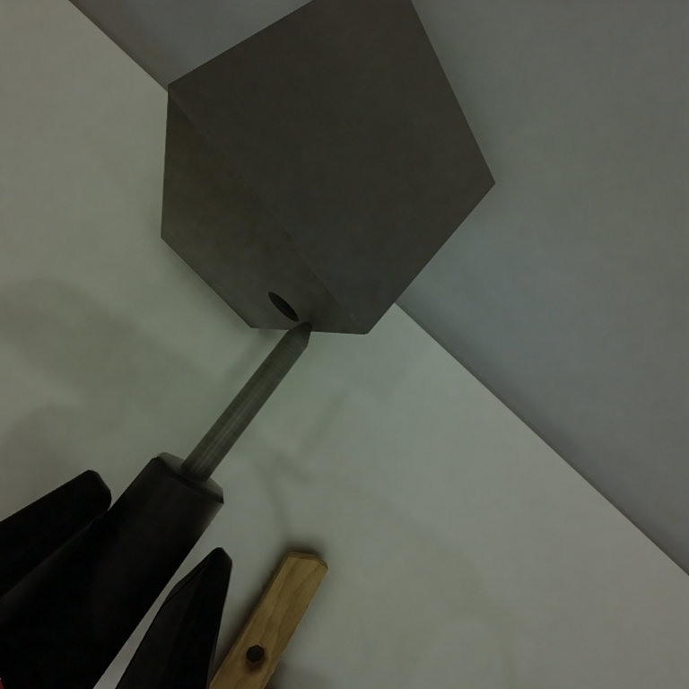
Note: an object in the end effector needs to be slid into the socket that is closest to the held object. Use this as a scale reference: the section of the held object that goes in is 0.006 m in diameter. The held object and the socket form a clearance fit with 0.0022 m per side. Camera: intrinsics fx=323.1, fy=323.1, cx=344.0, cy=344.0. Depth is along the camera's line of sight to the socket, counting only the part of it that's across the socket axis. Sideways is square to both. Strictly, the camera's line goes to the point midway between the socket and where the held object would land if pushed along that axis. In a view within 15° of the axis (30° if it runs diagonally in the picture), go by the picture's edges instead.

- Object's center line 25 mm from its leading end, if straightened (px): (233, 403)
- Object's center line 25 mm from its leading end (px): (242, 410)
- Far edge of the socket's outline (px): (280, 311)
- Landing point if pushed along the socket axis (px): (310, 322)
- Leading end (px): (309, 323)

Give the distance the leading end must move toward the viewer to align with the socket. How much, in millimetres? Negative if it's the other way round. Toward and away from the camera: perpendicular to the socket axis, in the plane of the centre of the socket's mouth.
-6.9

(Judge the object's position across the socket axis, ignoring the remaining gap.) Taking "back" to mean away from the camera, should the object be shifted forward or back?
back

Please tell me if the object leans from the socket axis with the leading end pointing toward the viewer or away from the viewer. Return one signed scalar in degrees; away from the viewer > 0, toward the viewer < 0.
3.2
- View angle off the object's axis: 70.3°
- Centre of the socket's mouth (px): (283, 307)
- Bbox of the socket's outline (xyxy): [268, 291, 298, 321]
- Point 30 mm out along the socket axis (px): (194, 396)

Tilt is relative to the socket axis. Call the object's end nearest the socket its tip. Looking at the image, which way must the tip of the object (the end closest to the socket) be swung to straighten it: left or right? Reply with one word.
right

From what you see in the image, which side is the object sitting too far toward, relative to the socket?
The right

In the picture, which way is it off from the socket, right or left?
right
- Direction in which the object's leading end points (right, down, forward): [0.54, -0.77, 0.35]
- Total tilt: 6.1°
